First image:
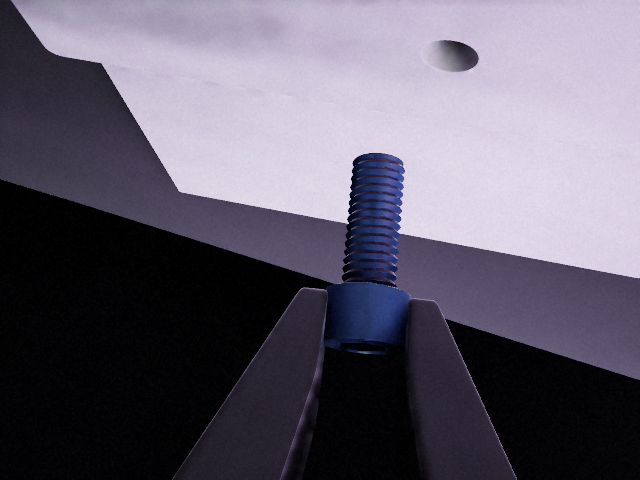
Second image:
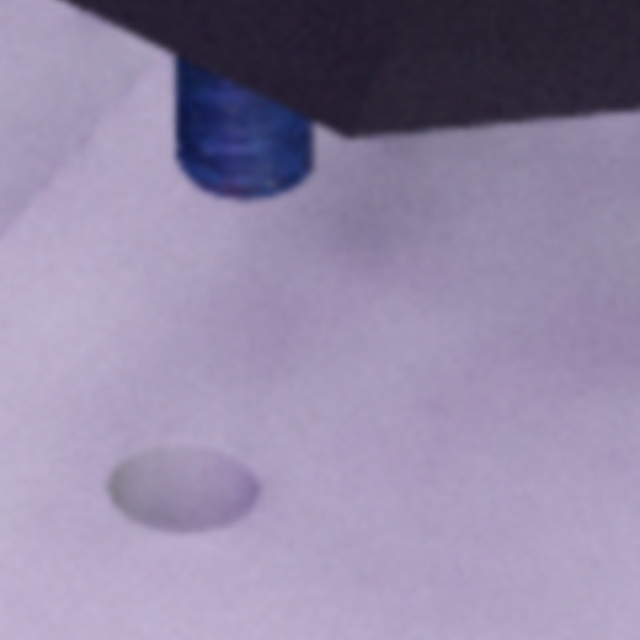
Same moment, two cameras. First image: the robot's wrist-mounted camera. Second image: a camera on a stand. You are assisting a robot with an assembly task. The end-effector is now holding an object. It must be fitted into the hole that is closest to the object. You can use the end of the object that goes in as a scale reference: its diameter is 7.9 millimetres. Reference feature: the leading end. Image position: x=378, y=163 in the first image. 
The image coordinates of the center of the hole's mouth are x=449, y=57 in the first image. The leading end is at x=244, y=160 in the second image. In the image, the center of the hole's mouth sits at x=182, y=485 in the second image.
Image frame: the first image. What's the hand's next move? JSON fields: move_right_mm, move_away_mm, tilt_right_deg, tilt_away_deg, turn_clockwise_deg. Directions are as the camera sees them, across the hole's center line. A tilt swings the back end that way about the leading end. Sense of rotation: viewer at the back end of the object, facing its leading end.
{"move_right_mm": 7.6, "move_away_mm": 0.0, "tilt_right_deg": -6, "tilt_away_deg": 0, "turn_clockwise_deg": 0}
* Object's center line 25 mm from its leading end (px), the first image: x=365, y=327
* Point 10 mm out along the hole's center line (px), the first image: x=439, y=113
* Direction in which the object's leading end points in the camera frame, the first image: [0.10, -0.95, 0.29]
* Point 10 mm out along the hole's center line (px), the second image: x=187, y=358
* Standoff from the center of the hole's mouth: 19.8 mm
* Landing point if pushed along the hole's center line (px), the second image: x=232, y=418
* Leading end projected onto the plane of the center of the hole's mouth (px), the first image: x=401, y=49
